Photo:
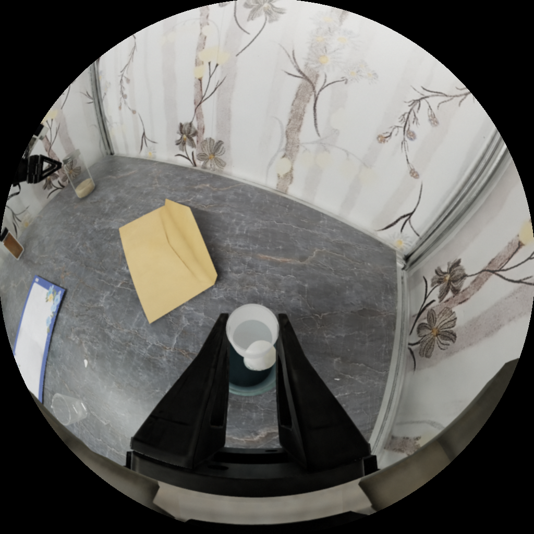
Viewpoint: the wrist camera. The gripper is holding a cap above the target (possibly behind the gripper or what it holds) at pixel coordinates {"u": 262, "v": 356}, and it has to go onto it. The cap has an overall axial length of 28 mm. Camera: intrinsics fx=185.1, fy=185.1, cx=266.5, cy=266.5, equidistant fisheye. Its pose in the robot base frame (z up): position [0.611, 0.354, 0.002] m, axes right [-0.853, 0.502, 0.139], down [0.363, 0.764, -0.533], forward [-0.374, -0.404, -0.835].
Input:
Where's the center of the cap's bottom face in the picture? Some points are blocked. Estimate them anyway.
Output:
[252, 338]
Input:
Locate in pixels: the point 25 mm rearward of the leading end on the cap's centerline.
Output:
[252, 328]
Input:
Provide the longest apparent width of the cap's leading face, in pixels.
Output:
42 px
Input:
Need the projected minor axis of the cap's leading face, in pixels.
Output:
40 px
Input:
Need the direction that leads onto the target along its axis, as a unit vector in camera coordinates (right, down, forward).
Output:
[-0.14, 0.53, 0.83]
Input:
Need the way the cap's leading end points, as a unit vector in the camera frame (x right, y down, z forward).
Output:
[-0.07, 0.54, 0.84]
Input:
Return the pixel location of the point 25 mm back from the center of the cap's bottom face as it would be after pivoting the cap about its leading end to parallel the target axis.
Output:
[256, 329]
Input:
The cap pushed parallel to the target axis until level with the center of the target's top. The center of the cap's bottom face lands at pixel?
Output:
[250, 344]
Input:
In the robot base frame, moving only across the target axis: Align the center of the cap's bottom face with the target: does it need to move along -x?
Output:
Yes
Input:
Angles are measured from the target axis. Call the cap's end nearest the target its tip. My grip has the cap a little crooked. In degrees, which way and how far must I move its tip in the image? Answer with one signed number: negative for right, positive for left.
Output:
4°
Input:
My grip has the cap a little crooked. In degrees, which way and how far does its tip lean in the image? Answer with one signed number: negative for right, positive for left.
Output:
-4°
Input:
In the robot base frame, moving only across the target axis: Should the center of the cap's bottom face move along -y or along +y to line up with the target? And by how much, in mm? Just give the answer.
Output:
+y, 12.0 mm
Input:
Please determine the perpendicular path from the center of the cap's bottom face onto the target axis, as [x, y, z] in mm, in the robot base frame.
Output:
[-3.4, 12.0, 0.0]
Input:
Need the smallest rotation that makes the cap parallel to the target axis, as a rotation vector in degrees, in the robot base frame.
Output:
[-2, -3, 0]
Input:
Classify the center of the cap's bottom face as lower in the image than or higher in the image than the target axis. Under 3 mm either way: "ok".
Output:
Higher
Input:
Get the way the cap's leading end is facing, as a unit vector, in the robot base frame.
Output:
[-0.05, 0.04, -1.00]
